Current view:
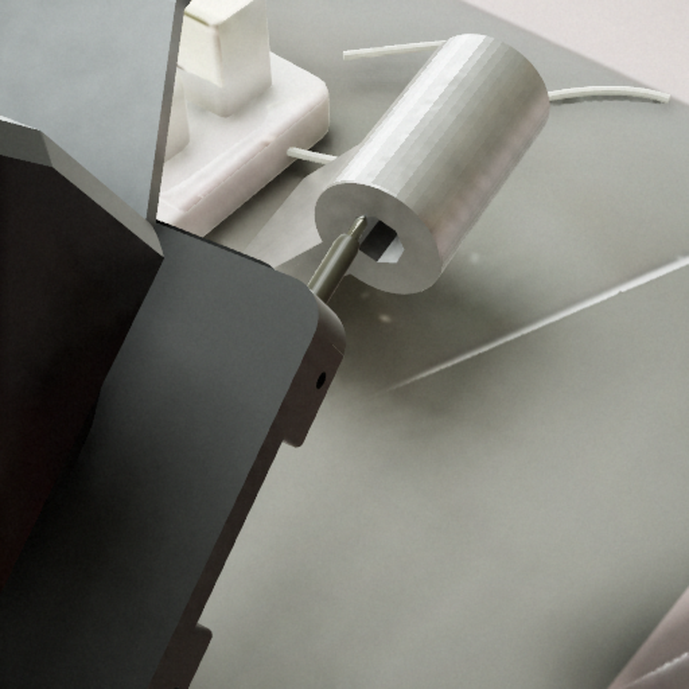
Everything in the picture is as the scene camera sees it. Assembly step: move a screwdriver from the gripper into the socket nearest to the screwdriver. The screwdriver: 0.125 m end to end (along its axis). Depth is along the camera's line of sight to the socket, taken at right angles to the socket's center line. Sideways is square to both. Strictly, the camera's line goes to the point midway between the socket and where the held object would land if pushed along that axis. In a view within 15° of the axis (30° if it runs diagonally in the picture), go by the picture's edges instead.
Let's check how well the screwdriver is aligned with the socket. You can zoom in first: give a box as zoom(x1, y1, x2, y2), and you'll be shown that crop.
zoom(270, 110, 500, 340)
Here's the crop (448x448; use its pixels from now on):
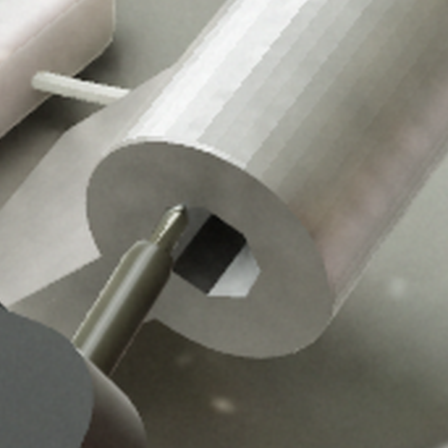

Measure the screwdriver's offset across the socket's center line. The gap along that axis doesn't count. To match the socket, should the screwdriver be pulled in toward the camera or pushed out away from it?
Pushed out

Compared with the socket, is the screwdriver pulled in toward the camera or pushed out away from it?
Pulled in

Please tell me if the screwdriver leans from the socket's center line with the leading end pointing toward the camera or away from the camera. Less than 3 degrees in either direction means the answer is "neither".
toward

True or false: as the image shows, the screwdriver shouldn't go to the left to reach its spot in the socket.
True
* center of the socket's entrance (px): (205, 252)
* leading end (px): (189, 198)
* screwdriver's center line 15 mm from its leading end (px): (124, 303)
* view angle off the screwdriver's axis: 63 degrees
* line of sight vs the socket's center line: 52 degrees
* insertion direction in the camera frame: [0.49, -0.67, 0.56]
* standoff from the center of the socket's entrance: 0.3 mm
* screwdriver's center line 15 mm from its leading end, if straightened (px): (122, 284)
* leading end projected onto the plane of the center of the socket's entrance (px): (190, 196)
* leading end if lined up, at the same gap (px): (204, 254)
